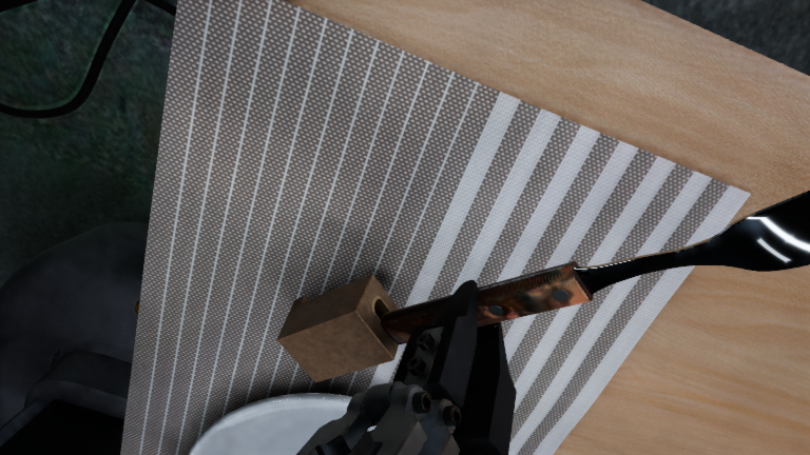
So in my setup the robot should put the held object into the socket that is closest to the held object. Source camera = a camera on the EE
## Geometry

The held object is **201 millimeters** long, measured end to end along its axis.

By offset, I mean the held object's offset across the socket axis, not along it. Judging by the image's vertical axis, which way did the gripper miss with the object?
Down
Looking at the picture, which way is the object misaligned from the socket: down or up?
Down
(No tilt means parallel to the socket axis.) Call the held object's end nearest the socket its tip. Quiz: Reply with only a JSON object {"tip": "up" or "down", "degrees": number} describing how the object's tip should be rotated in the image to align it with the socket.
{"tip": "down", "degrees": 2.6}
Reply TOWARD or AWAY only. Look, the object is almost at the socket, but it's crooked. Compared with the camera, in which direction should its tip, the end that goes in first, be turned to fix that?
TOWARD
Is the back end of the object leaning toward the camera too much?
Yes
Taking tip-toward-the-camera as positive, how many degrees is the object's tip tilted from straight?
-12.2 degrees
